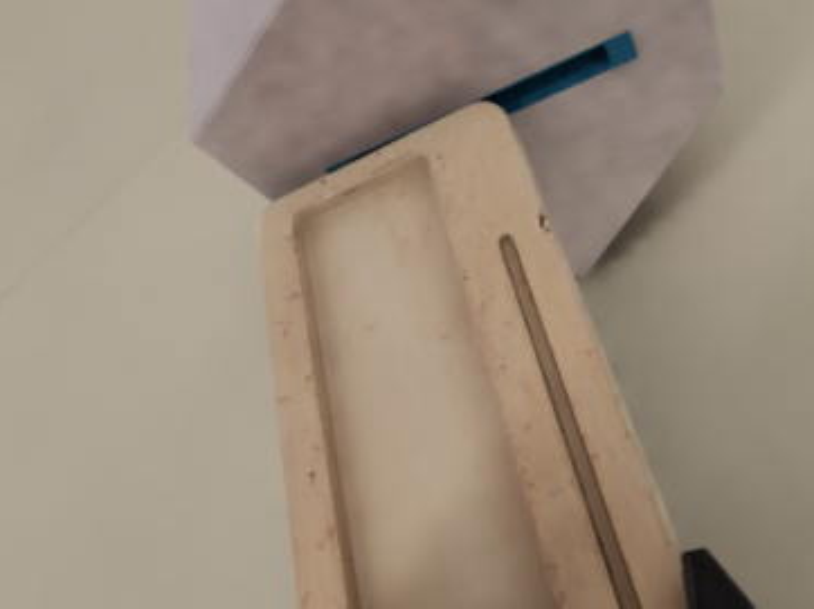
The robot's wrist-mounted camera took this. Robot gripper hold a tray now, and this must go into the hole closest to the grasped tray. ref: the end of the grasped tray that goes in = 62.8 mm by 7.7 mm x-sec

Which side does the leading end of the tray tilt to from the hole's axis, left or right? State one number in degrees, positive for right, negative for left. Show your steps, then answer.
Leading end at x=376, y=161
50 mm back along its center line: x=427, y=371
If it were straight, that would be at x=419, y=372
The difference has a component of 7.4 px right
At about 5.35 px/mm, that's 7.4 / 5.35 = 1.4 mm
Its tail end leans asin(1.4 / 50) = 2° that way, so its leading end points left
Final answer: -2

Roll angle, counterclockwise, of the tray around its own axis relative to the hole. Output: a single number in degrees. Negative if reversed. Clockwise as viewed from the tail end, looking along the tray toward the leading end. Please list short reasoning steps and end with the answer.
Across its leading end, its midline runs from x=272, y=212 to x=491, y=105
Matched to the hole, that would run from x=271, y=211 to x=491, y=106
So it's rolled about 1° counterclockwise
Final answer: 1

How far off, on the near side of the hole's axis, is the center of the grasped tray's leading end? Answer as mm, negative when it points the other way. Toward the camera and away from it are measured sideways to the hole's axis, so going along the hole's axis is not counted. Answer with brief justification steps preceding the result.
Leading end at x=376, y=161, hole at x=475, y=115
Gap along the axis ≈ 4.4 mm
Pushed straight in, it lands at x=373, y=146
Its miss has a component of 4.0 px to the far side
Scale that way ≈ 2.71 px/mm
Offset = 4.0 / 2.71 = 1.5 mm
Final answer: -1.5

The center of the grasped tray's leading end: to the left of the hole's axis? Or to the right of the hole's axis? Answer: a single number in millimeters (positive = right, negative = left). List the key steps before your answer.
Leading end at x=376, y=161, hole at x=475, y=115
Gap along the axis ≈ 4.4 mm
Pushed straight in, it lands at x=373, y=146
Its miss has a component of 106.2 px left
Scale that way ≈ 4.38 px/mm
Offset = 106.2 / 4.38 = 24.2 mm
Final answer: -24.2

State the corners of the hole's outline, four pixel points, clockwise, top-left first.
x=346, y=162, x=605, y=43, x=613, y=66, x=363, y=178

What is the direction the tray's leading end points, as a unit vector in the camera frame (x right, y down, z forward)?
[-0.21, -0.80, 0.56]

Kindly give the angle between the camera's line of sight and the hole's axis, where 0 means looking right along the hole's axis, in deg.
52°
